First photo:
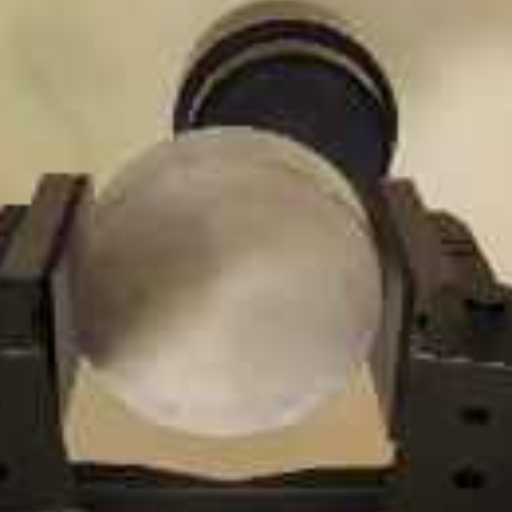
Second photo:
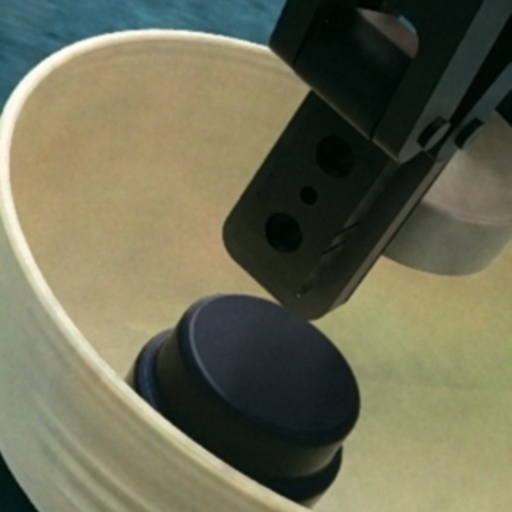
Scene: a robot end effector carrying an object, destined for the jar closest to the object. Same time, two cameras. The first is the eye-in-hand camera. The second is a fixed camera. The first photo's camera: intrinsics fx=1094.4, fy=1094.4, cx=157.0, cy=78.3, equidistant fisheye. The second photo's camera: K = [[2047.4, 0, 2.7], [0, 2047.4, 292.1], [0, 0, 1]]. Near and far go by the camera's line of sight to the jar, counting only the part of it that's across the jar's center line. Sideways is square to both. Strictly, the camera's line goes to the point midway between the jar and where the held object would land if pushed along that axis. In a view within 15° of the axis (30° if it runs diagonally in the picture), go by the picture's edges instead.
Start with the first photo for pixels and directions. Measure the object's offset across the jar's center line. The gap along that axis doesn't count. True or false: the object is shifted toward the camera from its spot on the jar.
False
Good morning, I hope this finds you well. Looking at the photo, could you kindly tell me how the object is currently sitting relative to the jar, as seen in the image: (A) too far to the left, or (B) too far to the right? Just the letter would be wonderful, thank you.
A
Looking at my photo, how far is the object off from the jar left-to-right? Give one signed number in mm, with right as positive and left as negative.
-11 mm
